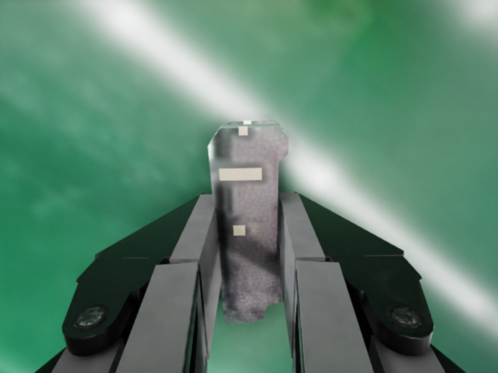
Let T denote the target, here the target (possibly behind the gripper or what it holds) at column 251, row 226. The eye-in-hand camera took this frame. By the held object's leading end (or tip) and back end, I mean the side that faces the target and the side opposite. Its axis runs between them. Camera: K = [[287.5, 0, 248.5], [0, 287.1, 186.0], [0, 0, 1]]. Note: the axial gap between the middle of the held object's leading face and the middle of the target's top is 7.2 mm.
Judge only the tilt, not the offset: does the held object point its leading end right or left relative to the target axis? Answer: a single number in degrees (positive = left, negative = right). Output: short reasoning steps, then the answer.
Leading end at (250, 235)
10 mm back along its center line: (250, 255)
If it were straight, that would be at (250, 249)
The difference has a component of 0.3 px left
At about 3.54 px/mm, that's 0.3 / 3.54 = 0.1 mm
Its back end leans asin(0.1 / 10) = 1° that way, so its leading end points right
Final answer: -1

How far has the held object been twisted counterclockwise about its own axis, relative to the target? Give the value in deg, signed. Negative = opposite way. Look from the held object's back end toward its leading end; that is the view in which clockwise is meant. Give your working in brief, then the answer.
Across its leading end, its midline runs from (217, 235) to (284, 234)
Matched to the target, that would run from (217, 235) to (283, 234)
So it's rolled about 0°
Final answer: 0

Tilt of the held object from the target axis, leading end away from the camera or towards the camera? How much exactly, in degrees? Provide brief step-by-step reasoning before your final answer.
If it were straight, the held object would be seen about 24° from end-on
It's seen about 34° from end-on
Its back end leans 34 - 24 = 10° away from the camera, so its leading end points towards the camera
Final answer: 10° towards

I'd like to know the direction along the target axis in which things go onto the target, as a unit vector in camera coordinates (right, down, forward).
[0.01, -0.25, 0.97]

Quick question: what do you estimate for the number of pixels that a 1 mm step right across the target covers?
2.9

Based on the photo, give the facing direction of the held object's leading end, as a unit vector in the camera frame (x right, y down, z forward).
[0.01, -0.42, 0.91]

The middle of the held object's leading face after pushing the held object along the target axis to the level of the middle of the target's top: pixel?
(250, 226)

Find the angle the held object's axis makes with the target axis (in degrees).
10
